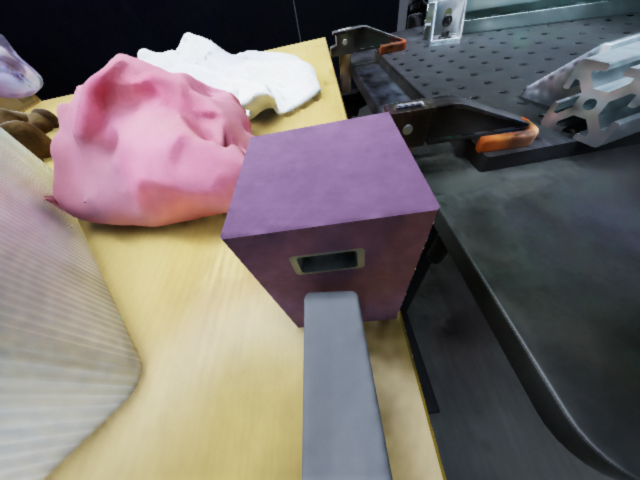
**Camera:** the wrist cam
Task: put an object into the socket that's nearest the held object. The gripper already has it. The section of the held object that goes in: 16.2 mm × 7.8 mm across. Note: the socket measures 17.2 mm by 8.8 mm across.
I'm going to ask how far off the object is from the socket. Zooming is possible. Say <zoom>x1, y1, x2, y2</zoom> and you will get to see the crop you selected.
<zoom>230, 190, 510, 470</zoom>
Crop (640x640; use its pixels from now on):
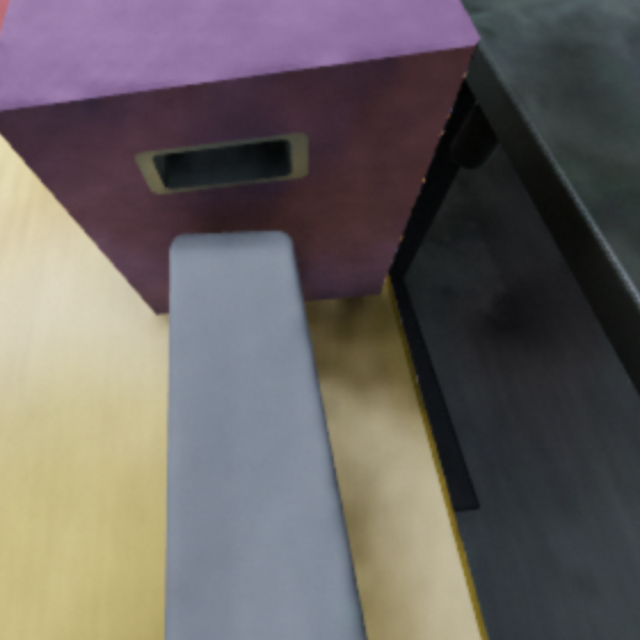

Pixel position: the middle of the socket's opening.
(224, 166)

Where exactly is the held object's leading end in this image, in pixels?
(229, 242)

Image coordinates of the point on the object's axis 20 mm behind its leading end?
(242, 402)

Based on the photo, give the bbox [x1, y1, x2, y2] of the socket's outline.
[150, 138, 292, 189]

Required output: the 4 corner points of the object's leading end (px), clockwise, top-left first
(169, 232), (284, 220), (286, 252), (179, 263)

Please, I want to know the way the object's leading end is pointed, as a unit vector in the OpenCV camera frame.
[-0.03, -0.68, 0.73]

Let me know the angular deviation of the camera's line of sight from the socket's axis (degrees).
59

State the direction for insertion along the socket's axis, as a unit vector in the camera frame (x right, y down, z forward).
[-0.04, -0.79, 0.61]

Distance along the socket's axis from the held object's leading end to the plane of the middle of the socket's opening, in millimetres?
5.6 mm

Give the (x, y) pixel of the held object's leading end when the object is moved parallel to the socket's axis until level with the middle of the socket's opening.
(227, 206)

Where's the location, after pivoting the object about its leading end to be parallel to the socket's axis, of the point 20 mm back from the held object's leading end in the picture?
(242, 409)

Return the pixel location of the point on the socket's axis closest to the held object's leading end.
(227, 206)

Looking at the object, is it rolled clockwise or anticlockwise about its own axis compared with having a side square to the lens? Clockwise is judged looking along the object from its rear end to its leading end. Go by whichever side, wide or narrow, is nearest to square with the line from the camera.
anticlockwise

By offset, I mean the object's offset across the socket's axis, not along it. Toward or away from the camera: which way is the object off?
Away from the camera

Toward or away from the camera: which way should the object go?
Toward the camera

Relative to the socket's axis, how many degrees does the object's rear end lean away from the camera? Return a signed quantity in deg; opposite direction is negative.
-10

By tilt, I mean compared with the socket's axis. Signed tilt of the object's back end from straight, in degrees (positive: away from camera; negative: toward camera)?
-10°
